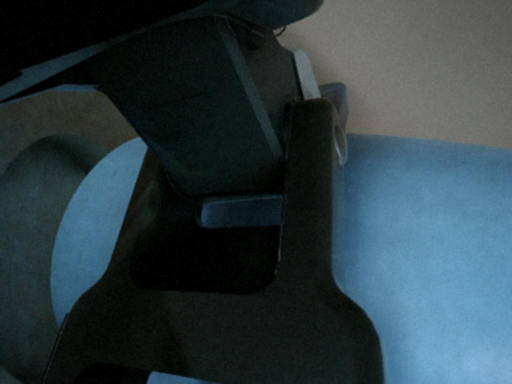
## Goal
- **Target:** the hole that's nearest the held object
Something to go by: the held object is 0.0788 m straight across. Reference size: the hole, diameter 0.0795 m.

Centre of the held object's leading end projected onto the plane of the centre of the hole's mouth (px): (91, 254)
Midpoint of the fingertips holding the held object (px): (338, 213)
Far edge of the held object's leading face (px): (237, 254)
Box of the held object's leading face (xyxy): [48, 133, 238, 380]
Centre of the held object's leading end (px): (172, 251)
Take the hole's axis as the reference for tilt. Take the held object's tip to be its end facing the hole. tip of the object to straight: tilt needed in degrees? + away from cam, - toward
-24°
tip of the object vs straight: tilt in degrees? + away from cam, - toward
+24°
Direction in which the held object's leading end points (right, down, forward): [-0.85, -0.03, 0.52]
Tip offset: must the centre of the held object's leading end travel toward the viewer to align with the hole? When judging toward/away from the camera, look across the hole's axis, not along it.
Yes
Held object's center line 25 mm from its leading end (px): (233, 261)
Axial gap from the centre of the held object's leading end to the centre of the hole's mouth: 29 mm
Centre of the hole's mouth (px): (86, 251)
